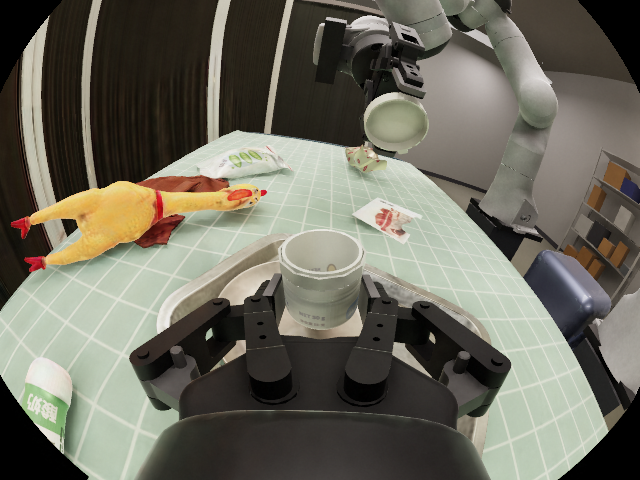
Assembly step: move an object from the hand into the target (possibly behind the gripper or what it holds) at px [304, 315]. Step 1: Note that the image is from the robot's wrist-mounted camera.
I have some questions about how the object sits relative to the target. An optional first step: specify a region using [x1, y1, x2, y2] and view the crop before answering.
[160, 160, 480, 480]
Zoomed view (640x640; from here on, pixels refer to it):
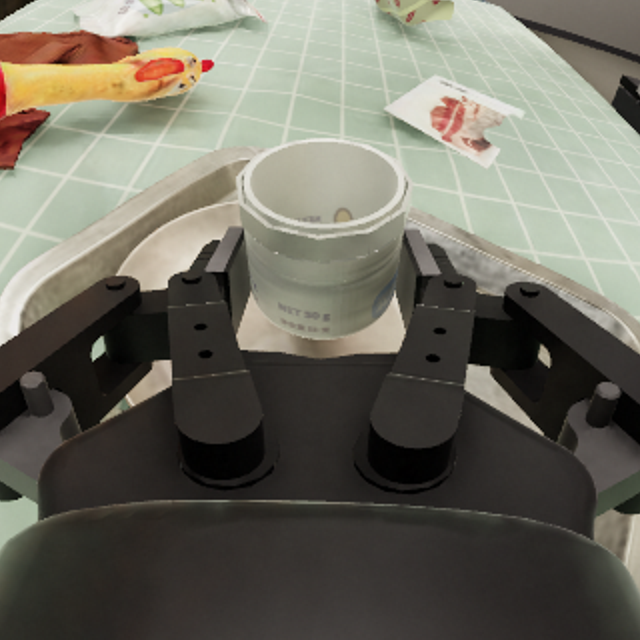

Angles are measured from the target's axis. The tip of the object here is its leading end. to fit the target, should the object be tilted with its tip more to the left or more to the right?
left

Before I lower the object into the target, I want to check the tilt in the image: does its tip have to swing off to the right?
No

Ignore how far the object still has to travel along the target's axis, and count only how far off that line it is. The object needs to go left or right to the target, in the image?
Left

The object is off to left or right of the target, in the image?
Right

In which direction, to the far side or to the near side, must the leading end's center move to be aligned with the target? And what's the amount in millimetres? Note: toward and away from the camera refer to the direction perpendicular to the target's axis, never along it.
Far side, 5.5 mm

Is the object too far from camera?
No

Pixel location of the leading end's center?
[323, 290]

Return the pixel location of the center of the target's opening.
[288, 311]

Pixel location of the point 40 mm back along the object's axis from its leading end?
[324, 194]

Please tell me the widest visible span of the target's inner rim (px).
351 px

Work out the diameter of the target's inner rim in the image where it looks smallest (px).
274 px

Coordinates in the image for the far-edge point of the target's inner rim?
[316, 207]

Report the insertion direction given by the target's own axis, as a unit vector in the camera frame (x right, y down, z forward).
[-0.17, 0.83, 0.53]

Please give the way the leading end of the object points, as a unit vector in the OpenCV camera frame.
[0.00, 0.86, 0.52]

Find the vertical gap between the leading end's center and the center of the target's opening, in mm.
22.3 mm

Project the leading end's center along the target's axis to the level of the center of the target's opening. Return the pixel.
[312, 329]

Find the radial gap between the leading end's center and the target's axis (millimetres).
11.6 mm
